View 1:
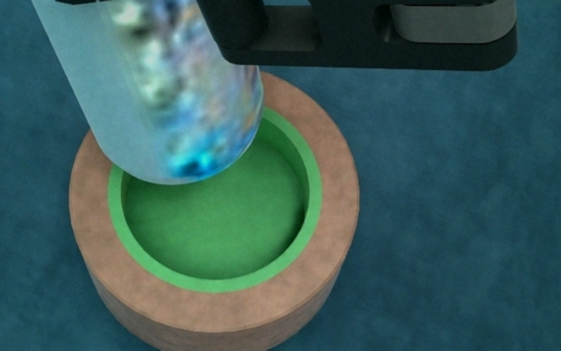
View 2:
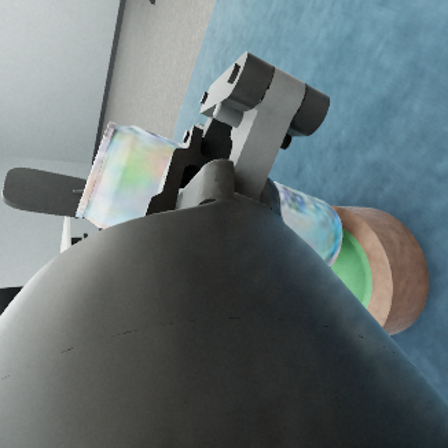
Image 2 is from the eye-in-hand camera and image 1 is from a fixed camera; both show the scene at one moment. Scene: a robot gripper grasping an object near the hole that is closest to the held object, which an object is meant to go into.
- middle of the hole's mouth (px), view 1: [215, 189]
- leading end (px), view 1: [183, 121]
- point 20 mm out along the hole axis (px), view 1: [215, 164]
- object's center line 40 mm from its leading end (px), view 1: [154, 35]
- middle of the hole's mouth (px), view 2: [326, 273]
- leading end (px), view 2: [314, 240]
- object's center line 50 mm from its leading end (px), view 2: [255, 220]
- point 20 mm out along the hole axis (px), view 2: [306, 275]
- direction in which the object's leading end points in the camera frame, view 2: [0.86, 0.31, 0.40]
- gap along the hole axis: 8.3 mm
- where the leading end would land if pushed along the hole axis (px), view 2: [323, 240]
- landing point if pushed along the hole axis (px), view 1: [183, 132]
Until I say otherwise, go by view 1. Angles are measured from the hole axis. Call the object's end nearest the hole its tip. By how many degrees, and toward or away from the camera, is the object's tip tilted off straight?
13 degrees, toward the camera.
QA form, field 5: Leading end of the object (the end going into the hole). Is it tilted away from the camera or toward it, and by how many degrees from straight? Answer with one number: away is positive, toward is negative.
-13°
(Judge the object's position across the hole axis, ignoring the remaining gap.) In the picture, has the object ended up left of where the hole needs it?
Yes
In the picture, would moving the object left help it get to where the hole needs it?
No
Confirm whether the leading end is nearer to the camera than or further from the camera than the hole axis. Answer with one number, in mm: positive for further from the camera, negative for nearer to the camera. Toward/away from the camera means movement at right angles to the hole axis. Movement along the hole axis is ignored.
20.6
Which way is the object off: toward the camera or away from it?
Away from the camera, 20.6 mm.
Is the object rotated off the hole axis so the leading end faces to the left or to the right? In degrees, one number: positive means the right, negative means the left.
10
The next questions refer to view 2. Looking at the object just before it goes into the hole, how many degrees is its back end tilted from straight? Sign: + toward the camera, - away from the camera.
-3°
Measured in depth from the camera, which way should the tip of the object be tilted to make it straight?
Away from the camera
